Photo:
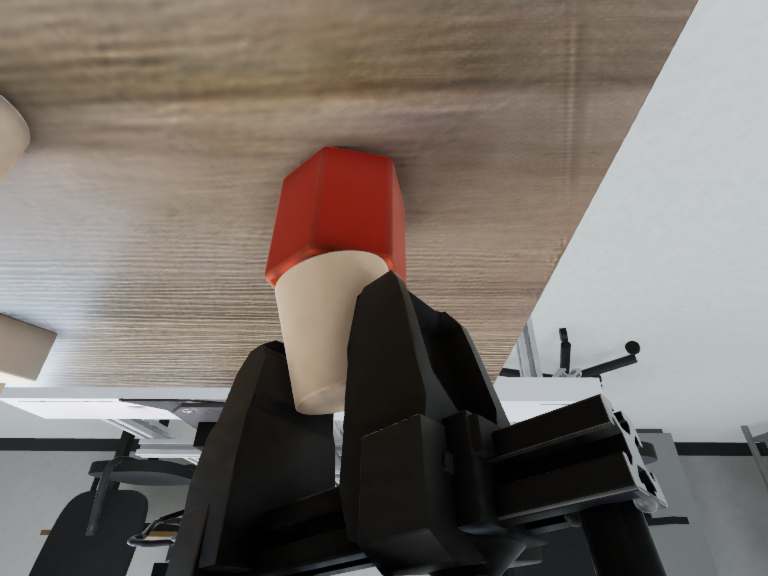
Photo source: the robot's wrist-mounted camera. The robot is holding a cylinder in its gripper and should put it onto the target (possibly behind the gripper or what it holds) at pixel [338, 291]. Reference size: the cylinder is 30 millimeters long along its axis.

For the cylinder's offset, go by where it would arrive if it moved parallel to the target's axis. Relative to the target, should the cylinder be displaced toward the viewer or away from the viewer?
Away from the viewer

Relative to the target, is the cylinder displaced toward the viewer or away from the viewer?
Toward the viewer

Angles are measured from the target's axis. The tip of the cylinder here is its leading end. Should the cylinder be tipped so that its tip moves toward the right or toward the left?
Its tip should move toward the right.

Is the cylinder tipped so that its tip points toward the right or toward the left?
Its tip points toward the left.

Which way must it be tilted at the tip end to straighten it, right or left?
right

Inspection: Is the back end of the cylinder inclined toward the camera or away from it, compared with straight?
The back end is inclined 4° away from the camera.

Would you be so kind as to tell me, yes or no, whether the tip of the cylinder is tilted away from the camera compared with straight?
No

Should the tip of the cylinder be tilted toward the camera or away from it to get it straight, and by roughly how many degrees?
Away from the camera, 4°

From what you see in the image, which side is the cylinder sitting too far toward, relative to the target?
The left

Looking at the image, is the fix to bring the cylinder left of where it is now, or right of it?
The fix is to bring it right.
